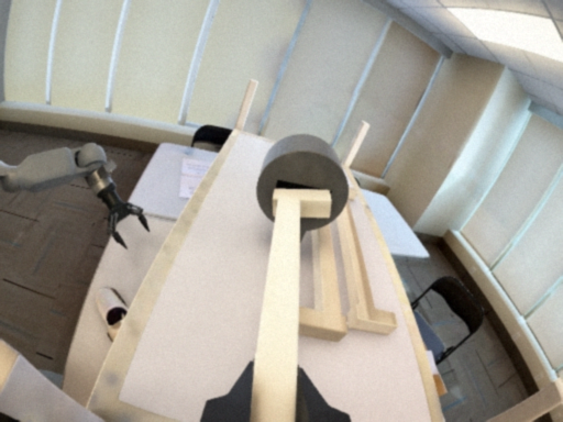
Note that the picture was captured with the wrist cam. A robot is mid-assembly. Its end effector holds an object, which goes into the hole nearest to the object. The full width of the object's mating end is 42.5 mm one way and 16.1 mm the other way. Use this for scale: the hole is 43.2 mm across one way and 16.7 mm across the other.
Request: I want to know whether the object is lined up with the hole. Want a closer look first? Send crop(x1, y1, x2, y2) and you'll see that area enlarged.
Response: crop(210, 140, 470, 400)
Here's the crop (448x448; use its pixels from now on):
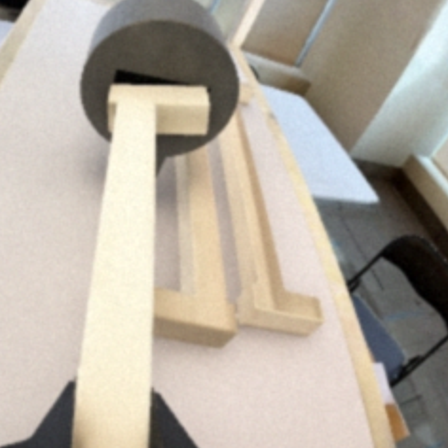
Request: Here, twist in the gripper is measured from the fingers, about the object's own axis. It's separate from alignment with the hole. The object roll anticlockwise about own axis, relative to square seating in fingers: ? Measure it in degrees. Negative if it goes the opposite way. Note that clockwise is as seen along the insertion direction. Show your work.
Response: Across its leading end, its midline runs from (111, 99) to (205, 101)
Square in the fingers, that would run from (111, 92) to (203, 108)
So it's rolled about 10° anticlockwise
Final answer: 10
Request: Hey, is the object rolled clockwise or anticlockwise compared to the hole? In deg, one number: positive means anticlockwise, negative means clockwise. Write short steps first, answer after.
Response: Across its leading end, its midline runs from (111, 99) to (205, 101)
Matched to the hole, that would run from (111, 90) to (203, 109)
So it's rolled about 12° anticlockwise
Final answer: 12
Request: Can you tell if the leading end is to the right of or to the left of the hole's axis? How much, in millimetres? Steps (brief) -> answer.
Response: Leading end at (158, 100), hole at (160, 94)
Gap along the axis ≈ 0.7 mm
Pushed straight in, it lands at (158, 99)
Its miss has a component of 2.1 px to the left
Scale that way ≈ 2.23 px/mm
Offset = 2.1 / 2.23 = 0.9 mm
Final answer: left, 0.9 mm
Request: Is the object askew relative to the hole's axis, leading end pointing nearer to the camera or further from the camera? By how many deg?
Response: 0 degrees
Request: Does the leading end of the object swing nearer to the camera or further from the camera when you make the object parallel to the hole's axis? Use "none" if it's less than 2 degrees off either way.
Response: none
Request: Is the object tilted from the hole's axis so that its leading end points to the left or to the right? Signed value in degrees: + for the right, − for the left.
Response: 1
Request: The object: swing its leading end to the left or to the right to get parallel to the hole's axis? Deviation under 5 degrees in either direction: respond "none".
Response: none
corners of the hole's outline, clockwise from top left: (116, 69), (211, 88), (200, 119), (109, 101)
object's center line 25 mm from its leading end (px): (158, 131)
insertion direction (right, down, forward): [0.05, -0.55, 0.83]
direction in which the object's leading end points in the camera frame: [0.07, -0.55, 0.84]
